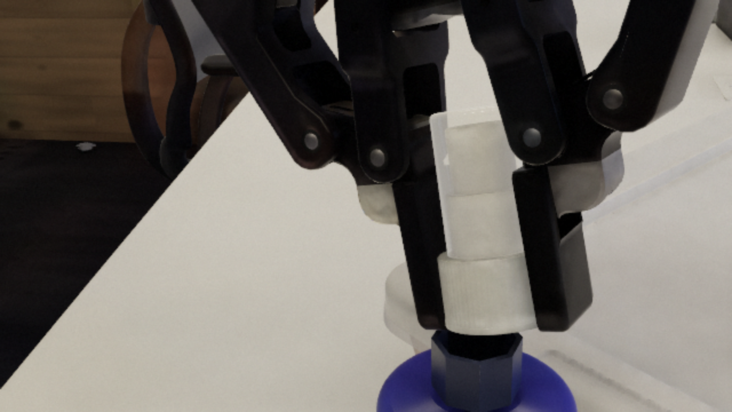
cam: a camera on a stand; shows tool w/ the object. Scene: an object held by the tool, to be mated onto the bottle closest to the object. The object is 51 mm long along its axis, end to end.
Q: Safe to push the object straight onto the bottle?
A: No. Swing the object's top 9 degrees right and 19 degrees closer to the camera, pivoting on its lower end. Move the object 6.3 mm left. Then push it straight on.
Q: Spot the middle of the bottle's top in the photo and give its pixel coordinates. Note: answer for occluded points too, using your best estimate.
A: (476, 337)
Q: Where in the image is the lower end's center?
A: (503, 319)
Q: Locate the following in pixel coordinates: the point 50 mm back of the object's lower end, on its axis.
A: (475, 112)
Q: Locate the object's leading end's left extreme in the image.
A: (445, 325)
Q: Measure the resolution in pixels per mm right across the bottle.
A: 4.1
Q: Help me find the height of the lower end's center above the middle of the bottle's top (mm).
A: 5.4 mm
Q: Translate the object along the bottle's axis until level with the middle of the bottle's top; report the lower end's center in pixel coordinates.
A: (502, 337)
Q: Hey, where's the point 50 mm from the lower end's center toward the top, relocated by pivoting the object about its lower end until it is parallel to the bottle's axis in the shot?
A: (508, 123)
